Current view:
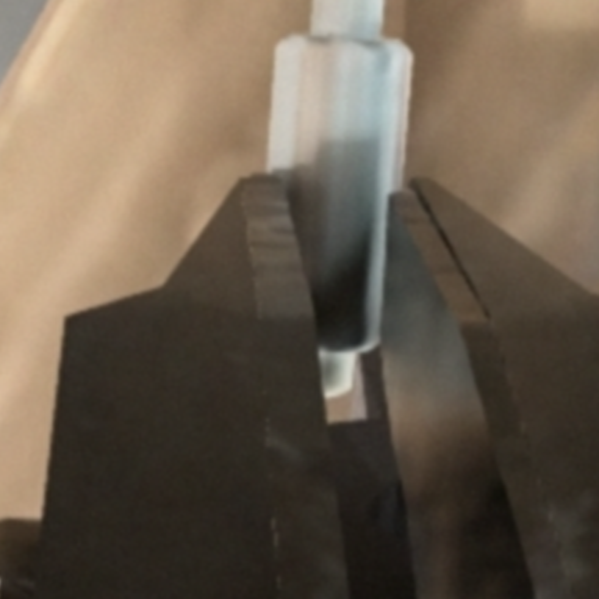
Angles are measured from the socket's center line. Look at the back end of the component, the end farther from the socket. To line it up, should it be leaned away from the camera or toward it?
Toward it

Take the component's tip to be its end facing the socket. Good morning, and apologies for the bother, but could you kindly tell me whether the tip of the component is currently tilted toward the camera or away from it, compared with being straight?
Toward

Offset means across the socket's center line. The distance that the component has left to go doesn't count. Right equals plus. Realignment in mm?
9.6 mm

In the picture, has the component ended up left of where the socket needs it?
Yes

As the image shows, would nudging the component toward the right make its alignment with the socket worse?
No

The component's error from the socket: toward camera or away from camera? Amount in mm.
Away from camera, 3.7 mm.

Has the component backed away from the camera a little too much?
Yes
